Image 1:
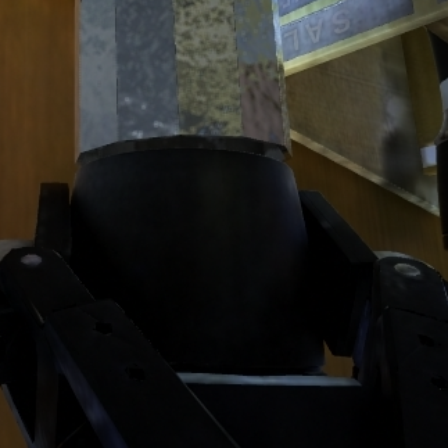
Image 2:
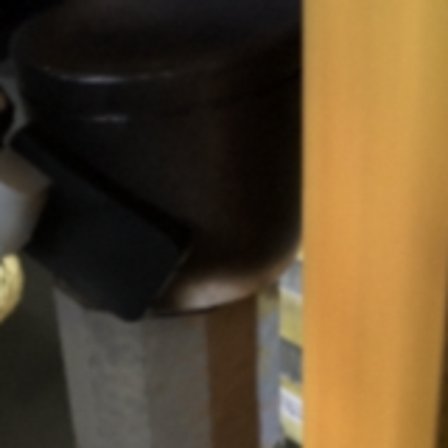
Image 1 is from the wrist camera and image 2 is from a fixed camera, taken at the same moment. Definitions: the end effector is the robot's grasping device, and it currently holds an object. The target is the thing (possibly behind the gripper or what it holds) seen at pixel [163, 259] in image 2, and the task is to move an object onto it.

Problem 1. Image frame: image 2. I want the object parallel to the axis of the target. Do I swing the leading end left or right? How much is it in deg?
left, 1 deg

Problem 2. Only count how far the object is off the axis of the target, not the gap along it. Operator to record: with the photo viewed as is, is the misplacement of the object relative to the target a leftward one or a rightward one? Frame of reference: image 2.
Rightward

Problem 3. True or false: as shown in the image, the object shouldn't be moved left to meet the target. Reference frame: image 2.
False

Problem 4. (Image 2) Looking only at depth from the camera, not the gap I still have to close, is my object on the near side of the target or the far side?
It's on the near side.

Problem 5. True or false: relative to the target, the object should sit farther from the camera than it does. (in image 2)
True

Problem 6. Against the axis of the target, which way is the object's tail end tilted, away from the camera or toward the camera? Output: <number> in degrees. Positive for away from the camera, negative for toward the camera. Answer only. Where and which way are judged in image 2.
-1
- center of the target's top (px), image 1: x=180, y=162
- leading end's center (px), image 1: x=181, y=174
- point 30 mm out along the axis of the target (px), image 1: x=188, y=294
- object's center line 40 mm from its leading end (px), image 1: x=186, y=349
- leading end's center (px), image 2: x=182, y=252
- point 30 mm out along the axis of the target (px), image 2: x=153, y=127
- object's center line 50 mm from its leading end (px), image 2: x=161, y=19
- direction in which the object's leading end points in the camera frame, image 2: [0.10, 0.81, 0.58]
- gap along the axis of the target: 1.9 mm
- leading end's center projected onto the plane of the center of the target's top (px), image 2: x=183, y=260
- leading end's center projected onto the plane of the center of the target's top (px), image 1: x=180, y=166

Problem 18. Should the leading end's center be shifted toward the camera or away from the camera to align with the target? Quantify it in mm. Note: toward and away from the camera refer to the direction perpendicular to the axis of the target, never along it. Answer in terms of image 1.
toward, 4.4 mm

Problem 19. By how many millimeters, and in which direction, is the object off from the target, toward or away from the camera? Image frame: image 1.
4.4 mm away from the camera

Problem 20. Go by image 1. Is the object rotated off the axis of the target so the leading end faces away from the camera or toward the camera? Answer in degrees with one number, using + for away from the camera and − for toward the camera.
1
